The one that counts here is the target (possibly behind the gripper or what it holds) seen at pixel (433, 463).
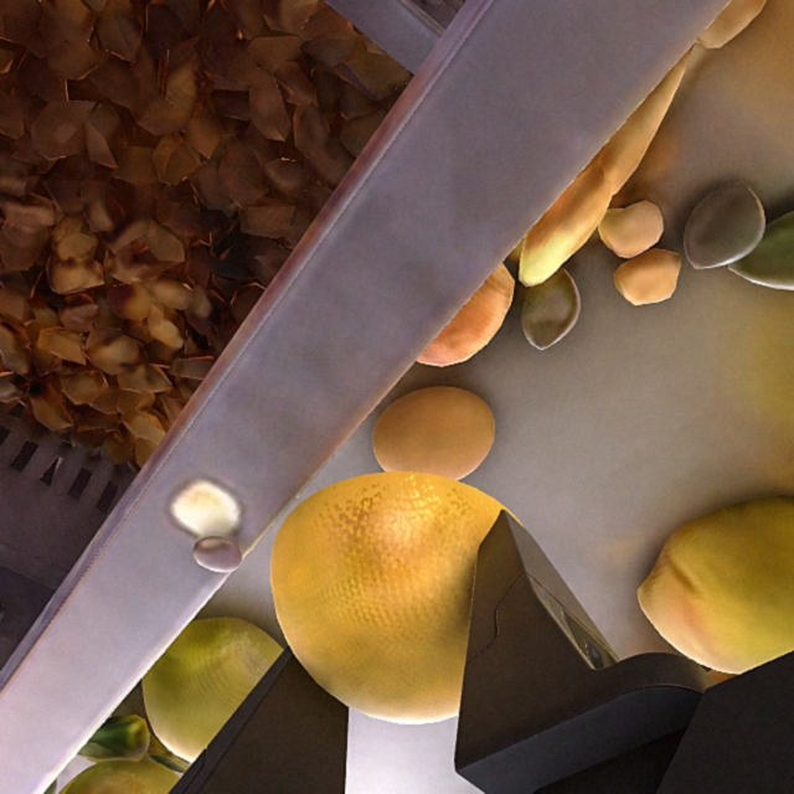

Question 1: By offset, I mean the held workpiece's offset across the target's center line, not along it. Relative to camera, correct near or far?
Near
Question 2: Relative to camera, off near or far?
Far
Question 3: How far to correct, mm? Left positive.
-7.5 mm
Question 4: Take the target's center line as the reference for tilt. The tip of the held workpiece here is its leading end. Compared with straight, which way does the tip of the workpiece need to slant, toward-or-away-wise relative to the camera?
Away from the camera
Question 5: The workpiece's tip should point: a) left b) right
b
